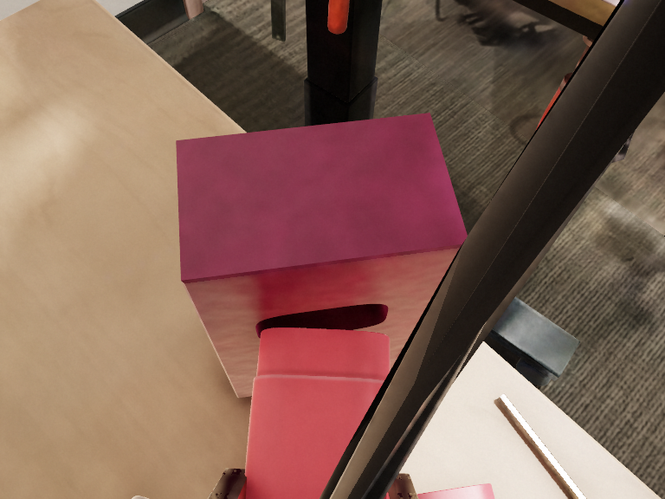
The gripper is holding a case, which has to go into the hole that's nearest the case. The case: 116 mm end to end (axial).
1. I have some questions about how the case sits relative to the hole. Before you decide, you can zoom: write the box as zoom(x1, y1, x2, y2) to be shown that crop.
zoom(160, 229, 430, 499)
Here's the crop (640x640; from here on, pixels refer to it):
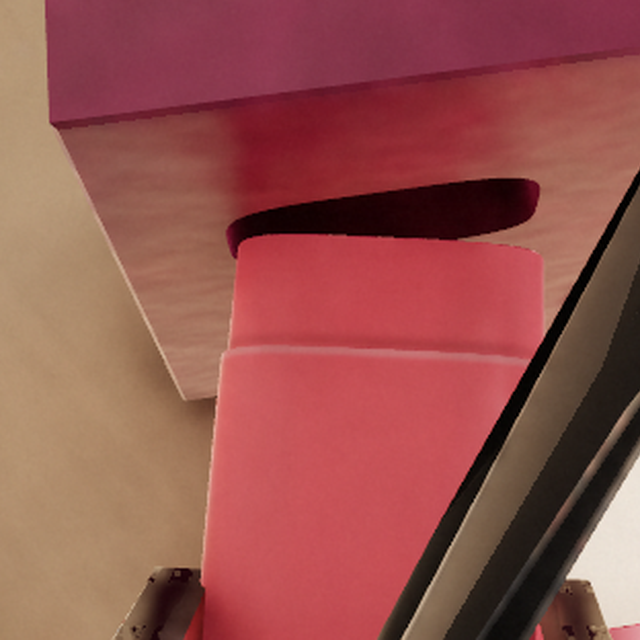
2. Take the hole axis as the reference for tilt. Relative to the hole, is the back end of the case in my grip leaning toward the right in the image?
No
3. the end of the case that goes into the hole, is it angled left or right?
right
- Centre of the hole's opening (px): (384, 222)
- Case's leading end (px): (391, 262)
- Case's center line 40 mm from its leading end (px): (374, 579)
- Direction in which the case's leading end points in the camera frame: [0.04, -0.88, 0.47]
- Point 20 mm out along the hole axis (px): (407, 366)
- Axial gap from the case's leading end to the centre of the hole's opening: 6 mm
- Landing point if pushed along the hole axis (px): (384, 221)
